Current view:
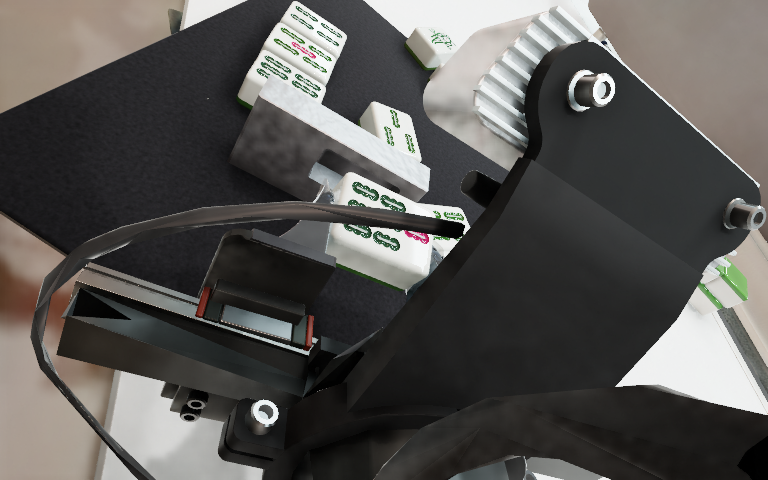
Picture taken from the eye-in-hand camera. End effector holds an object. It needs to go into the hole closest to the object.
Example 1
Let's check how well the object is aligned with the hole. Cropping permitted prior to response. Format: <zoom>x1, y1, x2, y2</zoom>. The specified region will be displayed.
<zoom>260, 20, 590, 350</zoom>
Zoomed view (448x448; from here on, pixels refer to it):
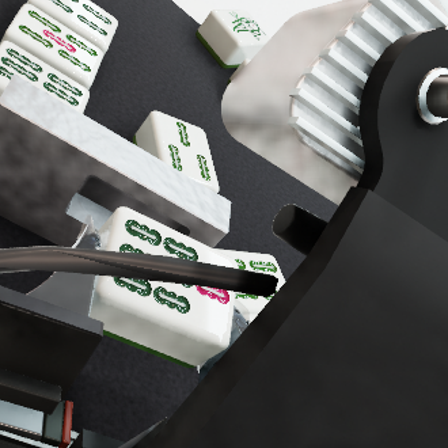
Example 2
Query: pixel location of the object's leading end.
[166, 247]
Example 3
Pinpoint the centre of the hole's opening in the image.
[127, 221]
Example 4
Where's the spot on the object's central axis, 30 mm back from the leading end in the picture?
[150, 327]
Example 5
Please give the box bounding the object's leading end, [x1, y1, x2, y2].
[92, 201, 240, 286]
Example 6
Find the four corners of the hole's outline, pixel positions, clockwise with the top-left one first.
[89, 172], [192, 230], [161, 264], [62, 211]
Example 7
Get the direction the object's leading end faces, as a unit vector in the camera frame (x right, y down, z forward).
[0.15, -0.84, 0.52]
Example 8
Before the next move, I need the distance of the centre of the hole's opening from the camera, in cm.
25.5 cm
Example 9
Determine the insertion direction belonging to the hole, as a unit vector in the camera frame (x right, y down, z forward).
[0.12, -0.73, 0.67]
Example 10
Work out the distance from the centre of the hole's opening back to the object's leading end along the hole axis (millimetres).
37.0 mm
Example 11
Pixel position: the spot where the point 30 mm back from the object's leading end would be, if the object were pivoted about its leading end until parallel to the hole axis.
[153, 316]
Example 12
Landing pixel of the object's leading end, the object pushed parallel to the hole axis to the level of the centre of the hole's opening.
[179, 178]
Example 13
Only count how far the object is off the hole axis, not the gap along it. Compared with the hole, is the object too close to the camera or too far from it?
Too close
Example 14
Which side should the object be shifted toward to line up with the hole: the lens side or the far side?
the far side
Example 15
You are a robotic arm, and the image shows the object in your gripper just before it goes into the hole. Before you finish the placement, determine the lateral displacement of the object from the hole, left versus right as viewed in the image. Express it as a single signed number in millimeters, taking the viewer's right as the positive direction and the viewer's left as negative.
+15.3 mm
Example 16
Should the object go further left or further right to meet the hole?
left
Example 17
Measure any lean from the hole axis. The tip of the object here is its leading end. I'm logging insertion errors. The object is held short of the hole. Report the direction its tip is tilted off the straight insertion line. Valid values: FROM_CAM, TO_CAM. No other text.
TO_CAM
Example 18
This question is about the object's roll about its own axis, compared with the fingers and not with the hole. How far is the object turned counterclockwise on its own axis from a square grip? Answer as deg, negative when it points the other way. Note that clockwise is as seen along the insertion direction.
0.5
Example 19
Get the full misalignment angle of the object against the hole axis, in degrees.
10.6 degrees
